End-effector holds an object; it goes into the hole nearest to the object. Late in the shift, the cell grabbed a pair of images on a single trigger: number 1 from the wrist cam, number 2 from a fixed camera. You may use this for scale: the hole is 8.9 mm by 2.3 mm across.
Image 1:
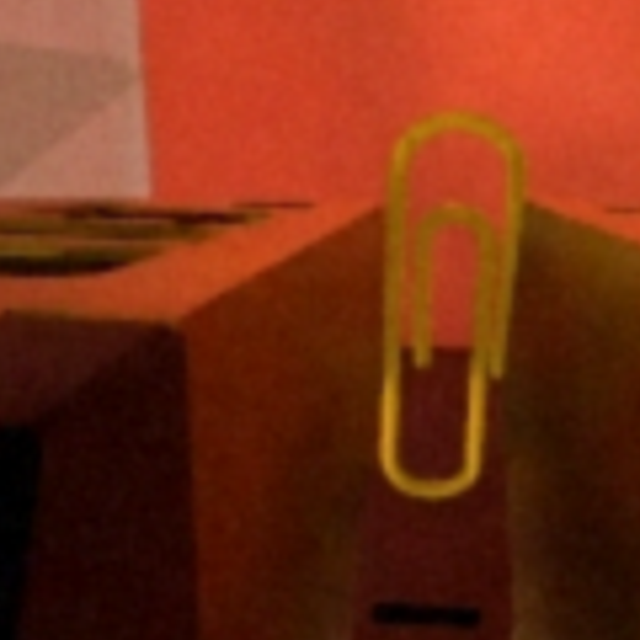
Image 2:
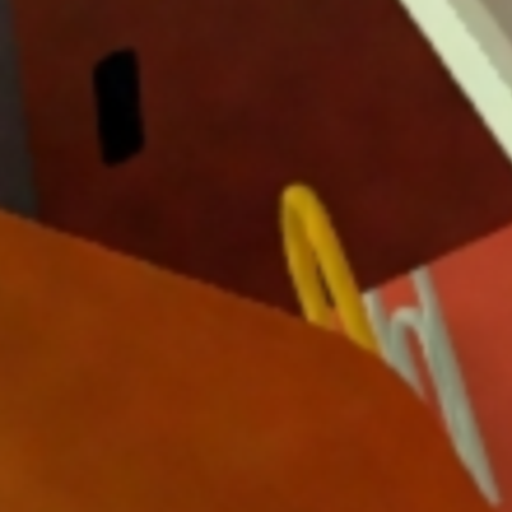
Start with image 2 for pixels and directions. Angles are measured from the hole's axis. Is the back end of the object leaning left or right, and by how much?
Left, 9.8°

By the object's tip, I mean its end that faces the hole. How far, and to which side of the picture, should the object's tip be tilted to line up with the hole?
9.8° to the left
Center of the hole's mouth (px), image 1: [426, 615]
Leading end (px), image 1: [429, 495]
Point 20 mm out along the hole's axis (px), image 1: [432, 402]
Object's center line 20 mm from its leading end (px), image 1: [438, 297]
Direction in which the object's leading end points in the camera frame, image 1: [-0.02, 0.80, 0.60]
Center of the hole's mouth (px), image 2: [118, 108]
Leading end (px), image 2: [289, 198]
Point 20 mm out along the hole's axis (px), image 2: [326, 432]
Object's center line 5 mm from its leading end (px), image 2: [324, 286]
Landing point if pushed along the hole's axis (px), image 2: [203, 69]
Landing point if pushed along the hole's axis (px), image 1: [426, 577]
